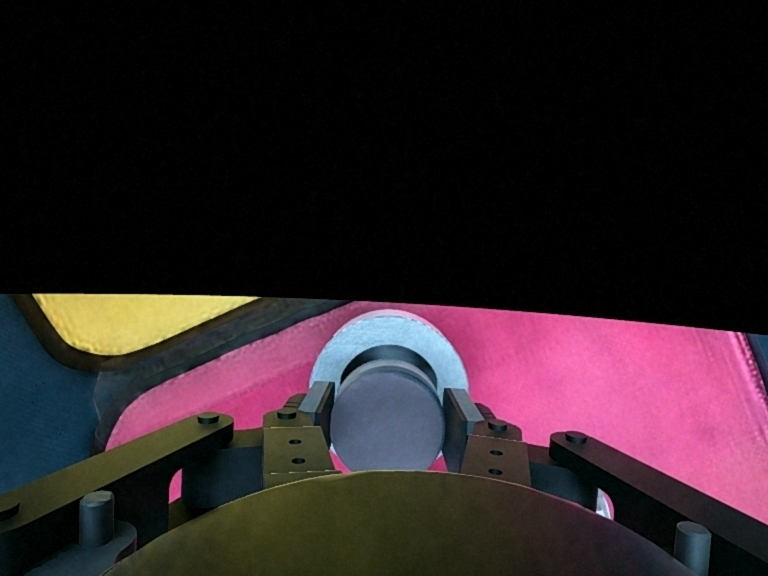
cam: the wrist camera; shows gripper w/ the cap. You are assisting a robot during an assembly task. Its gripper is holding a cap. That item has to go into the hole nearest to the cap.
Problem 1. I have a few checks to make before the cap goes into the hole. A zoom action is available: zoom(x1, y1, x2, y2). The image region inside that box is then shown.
zoom(310, 330, 500, 520)
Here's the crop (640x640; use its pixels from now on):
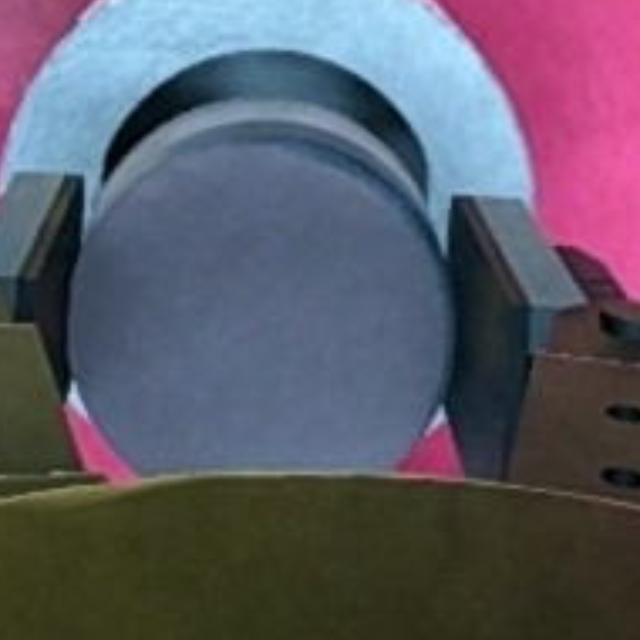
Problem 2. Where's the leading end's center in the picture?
(260, 272)
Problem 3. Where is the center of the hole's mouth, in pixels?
(265, 222)
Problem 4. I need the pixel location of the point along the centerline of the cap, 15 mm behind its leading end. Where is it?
(261, 317)
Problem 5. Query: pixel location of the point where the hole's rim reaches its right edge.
(439, 220)
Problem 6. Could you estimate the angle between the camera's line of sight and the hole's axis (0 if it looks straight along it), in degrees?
15°
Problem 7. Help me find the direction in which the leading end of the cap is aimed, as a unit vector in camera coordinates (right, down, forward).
[0.00, -0.05, 1.00]
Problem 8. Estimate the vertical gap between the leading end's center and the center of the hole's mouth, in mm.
11.1 mm
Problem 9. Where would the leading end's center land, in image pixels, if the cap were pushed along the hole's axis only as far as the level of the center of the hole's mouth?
(260, 244)
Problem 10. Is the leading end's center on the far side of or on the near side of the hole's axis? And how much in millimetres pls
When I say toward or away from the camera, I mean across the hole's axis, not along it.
far side, 2.6 mm
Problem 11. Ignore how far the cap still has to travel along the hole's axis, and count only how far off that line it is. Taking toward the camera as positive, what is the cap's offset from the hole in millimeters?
-2.6 mm
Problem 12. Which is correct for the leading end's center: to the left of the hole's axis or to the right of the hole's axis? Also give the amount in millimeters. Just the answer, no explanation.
left, 0.6 mm
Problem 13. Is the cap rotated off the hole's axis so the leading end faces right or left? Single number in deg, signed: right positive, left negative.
0
